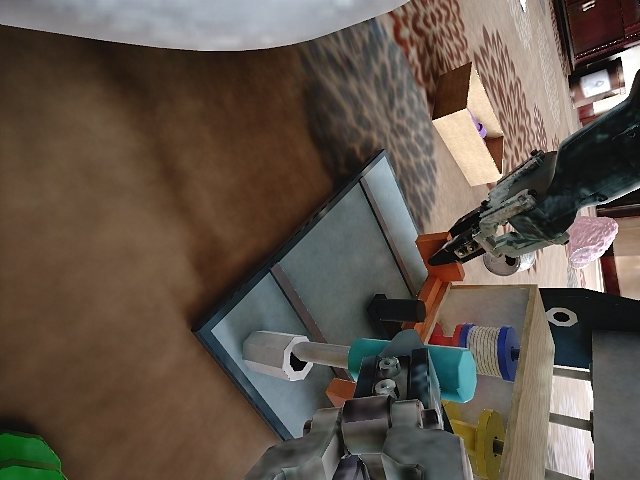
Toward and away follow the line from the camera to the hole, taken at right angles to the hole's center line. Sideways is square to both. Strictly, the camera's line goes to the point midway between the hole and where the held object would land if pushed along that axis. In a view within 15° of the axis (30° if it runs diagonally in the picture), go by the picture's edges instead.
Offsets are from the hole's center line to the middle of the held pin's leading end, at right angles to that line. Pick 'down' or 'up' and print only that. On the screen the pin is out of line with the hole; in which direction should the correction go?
down
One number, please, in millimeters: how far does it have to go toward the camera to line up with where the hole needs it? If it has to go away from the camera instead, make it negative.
-6.3 mm
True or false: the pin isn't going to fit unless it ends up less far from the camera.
False
